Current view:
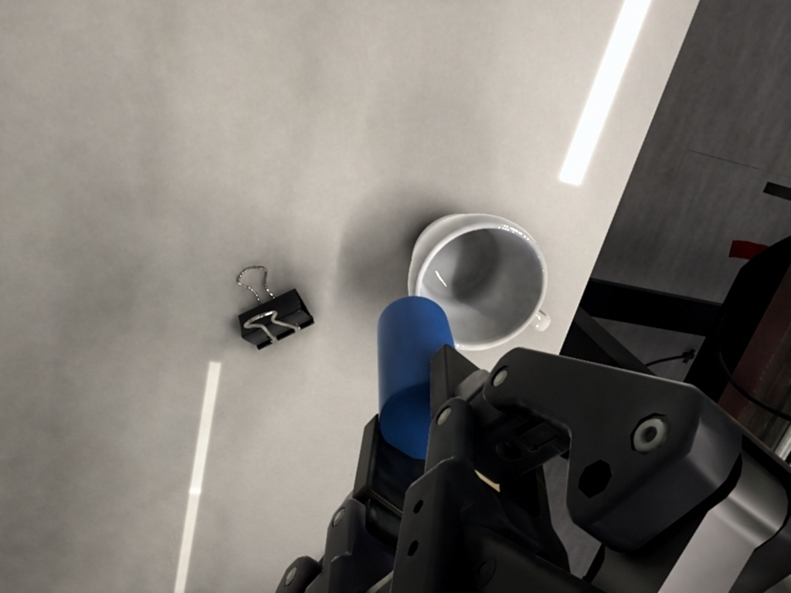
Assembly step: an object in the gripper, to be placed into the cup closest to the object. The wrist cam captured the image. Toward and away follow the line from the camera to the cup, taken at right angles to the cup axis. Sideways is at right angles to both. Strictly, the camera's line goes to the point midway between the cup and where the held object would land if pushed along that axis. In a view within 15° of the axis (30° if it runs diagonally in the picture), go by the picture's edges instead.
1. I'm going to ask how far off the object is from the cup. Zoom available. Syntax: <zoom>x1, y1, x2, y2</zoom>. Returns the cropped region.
<zoom>130, 30, 620, 520</zoom>
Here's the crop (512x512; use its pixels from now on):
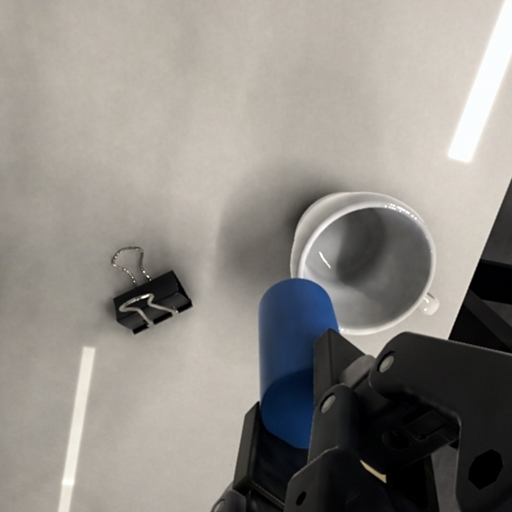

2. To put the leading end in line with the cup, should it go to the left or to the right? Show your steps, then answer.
Leading end at [295, 311], cup at [367, 271]
Gap along the axis ≈ 18.2 mm
Pushed straight in, it lands at [286, 291]
Its miss has a component of 79.2 px to the left
Scale that way ≈ 2.38 px/mm
Offset = 79.2 / 2.38 = 33.3 mm
Final answer: Right
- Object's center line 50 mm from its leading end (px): [306, 388]
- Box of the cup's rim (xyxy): [302, 207, 430, 330]
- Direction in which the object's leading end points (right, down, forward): [-0.04, -0.43, 0.90]
